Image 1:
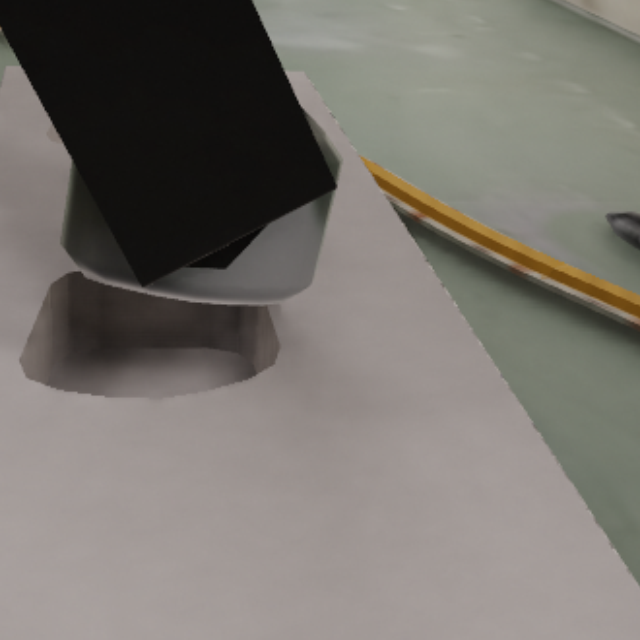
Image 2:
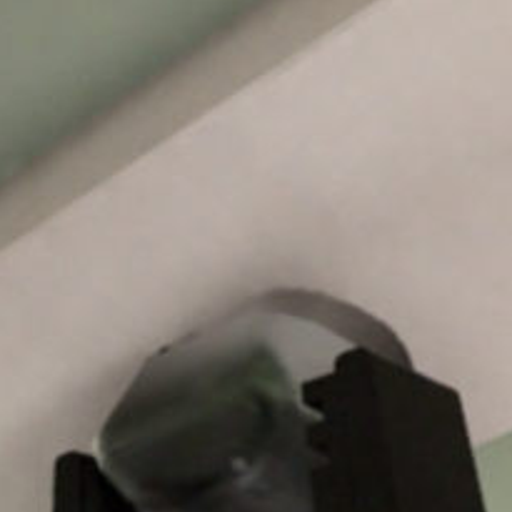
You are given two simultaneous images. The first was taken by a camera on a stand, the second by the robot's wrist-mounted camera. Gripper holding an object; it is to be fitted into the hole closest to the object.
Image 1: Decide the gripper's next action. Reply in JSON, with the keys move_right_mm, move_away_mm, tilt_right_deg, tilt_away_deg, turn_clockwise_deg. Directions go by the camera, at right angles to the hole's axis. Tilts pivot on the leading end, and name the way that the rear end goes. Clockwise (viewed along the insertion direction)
{"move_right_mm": -2.9, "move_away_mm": 2.1, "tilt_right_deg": -8, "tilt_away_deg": -11, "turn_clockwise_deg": 0}

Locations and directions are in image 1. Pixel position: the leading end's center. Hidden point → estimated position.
(183, 271)

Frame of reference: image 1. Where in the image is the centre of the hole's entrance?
(149, 326)

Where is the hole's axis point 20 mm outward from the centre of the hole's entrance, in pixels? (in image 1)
(153, 108)

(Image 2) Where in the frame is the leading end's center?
(280, 398)

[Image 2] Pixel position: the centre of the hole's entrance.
(282, 384)

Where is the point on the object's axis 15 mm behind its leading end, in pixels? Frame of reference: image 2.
(235, 495)

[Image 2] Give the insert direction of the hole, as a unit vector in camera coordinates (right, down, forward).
[0.09, -0.58, 0.81]

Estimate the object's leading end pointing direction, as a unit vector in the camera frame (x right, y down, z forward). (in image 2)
[0.31, -0.54, 0.78]

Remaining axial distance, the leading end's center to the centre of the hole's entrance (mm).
6.4 mm

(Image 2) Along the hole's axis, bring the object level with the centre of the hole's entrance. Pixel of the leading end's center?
(284, 359)

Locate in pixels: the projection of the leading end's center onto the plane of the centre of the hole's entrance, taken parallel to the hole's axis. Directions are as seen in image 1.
(181, 336)
